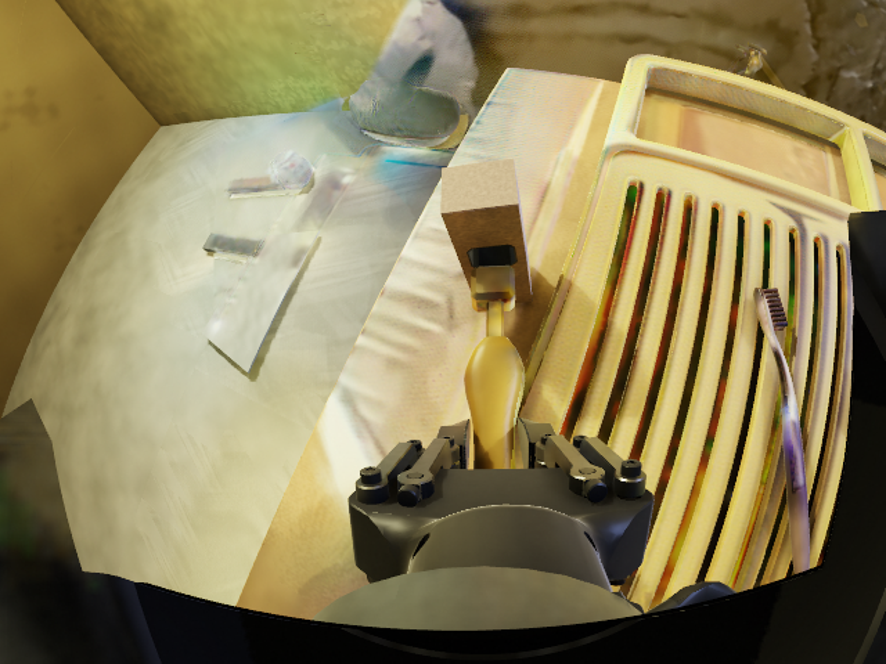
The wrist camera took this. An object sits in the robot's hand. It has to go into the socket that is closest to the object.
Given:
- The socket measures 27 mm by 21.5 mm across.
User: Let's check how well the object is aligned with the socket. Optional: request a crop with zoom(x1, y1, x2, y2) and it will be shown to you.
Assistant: zoom(400, 220, 610, 430)
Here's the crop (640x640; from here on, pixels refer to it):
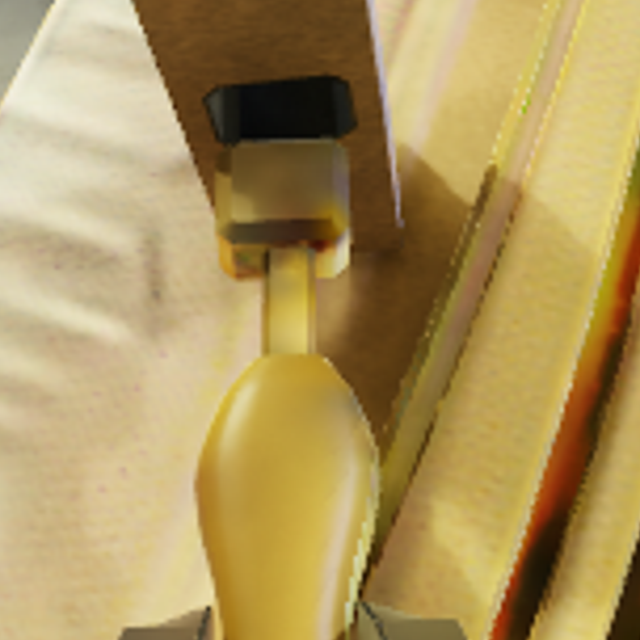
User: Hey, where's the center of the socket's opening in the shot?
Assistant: [281, 113]
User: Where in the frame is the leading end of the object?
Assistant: [282, 159]
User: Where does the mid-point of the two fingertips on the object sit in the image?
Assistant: [285, 620]
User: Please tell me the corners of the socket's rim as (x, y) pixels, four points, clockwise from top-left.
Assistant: [204, 90], [342, 75], [353, 135], [224, 148]
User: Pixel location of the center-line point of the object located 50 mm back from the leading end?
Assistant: [291, 385]
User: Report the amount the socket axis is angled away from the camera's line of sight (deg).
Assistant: 56°
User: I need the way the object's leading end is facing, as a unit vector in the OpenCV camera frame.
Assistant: [0.02, -0.90, 0.45]
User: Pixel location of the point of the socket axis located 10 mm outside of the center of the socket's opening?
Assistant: [283, 155]
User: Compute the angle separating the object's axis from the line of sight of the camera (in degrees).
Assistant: 56°
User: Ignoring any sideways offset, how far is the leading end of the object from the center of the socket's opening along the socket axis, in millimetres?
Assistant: 5.5 mm
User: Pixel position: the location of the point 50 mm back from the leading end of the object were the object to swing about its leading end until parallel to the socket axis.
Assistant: [290, 389]
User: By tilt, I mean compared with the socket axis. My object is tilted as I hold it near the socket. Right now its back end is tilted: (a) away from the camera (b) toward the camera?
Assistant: b
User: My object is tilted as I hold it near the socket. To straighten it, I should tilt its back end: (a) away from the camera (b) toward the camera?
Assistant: a
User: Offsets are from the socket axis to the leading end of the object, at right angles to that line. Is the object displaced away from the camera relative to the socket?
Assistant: Yes
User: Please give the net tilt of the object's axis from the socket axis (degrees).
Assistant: 2°
